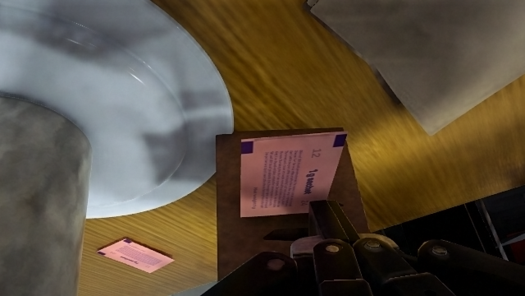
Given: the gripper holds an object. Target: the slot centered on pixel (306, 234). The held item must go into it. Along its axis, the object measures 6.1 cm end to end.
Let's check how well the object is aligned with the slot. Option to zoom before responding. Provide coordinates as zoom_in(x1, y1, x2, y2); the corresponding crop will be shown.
zoom_in(170, 30, 410, 270)
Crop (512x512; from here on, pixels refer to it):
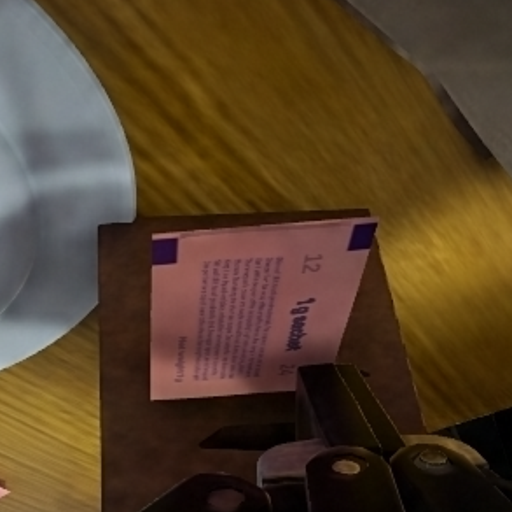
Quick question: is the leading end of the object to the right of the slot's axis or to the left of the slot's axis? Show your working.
Leading end at [239, 394], slot at [291, 436]
Gap along the axis ≈ 10.2 mm
Pushed straight in, it lands at [235, 417]
Its miss has a component of 58.8 px to the left
Scale that way ≈ 4.84 px/mm
Offset = 58.8 / 4.84 = 12.1 mm
Answer: Left
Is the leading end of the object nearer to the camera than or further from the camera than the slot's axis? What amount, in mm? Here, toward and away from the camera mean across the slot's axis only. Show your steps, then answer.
Leading end at [239, 394], slot at [291, 436]
Gap along the axis ≈ 10.2 mm
Pushed straight in, it lands at [235, 417]
Its miss has a component of 4.9 px further from the camera
Scale that way ≈ 4.38 px/mm
Offset = 4.9 / 4.38 = 1.1 mm
Answer: Further, 1.1 mm
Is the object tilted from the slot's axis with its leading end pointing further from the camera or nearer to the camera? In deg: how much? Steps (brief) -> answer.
If it were straight, the object would be seen about 28° from end-on
It's seen about 23° from end-on
Its tail end leans 28 - 23 = 5° nearer to the camera, so its leading end points further from the camera
Answer: Further, 5°
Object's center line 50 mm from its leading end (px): [262, 265]
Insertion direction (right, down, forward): [-0.04, 0.60, 0.80]
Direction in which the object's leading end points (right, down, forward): [-0.03, 0.53, 0.85]
